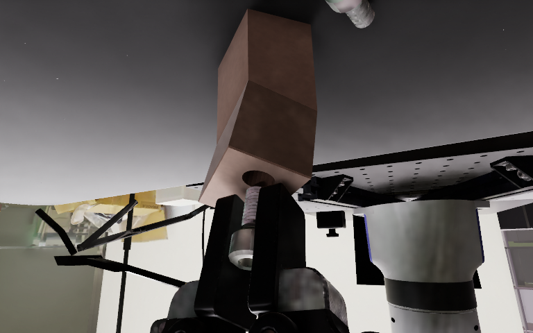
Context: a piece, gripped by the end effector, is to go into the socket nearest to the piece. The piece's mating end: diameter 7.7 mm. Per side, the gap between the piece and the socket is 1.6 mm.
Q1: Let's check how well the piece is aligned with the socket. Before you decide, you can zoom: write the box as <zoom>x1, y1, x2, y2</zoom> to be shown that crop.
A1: <zoom>180, 130, 340, 290</zoom>
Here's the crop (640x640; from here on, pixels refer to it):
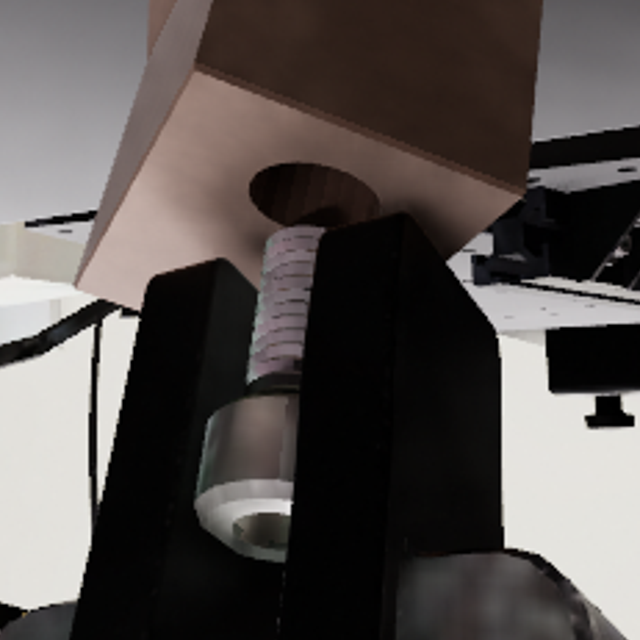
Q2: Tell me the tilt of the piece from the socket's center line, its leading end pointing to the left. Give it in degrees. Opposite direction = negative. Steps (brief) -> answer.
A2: Leading end at x=309, y=253
20 mm back along its center line: x=284, y=469
If it were straight, that would be at x=263, y=478
The difference has a component of 18.9 px to the right
At about 13.22 px/mm, that's 18.9 / 13.22 = 1.4 mm
Its back end leans asin(1.4 / 20) = 4° that way, so its leading end points to the left
Answer: 4
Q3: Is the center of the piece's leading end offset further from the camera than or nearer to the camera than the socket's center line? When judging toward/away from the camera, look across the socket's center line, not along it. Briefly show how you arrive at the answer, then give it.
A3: Leading end at x=309, y=253, socket at x=314, y=201
Gap along the axis ≈ 1.0 mm
Pushed straight in, it lands at x=311, y=242
Its miss has a component of 41.4 px further from the camera
Scale that way ≈ 6.06 px/mm
Offset = 41.4 / 6.06 = 6.8 mm
Answer: further
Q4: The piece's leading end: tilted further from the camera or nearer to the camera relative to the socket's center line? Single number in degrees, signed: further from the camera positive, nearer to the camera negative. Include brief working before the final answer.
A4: Leading end at x=309, y=253
20 mm back along its center line: x=284, y=469
If it were straight, that would be at x=263, y=478
The difference has a component of 10.2 px nearer to the camera
At about 4.38 px/mm, that's 10.2 / 4.38 = 2.3 mm
Its back end leans asin(2.3 / 20) = 7° that way, so its leading end points further from the camera
Answer: 7
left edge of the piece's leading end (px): x=265, y=246
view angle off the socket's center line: 58°
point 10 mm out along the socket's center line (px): x=292, y=309
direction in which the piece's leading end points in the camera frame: [0.07, -0.75, 0.66]
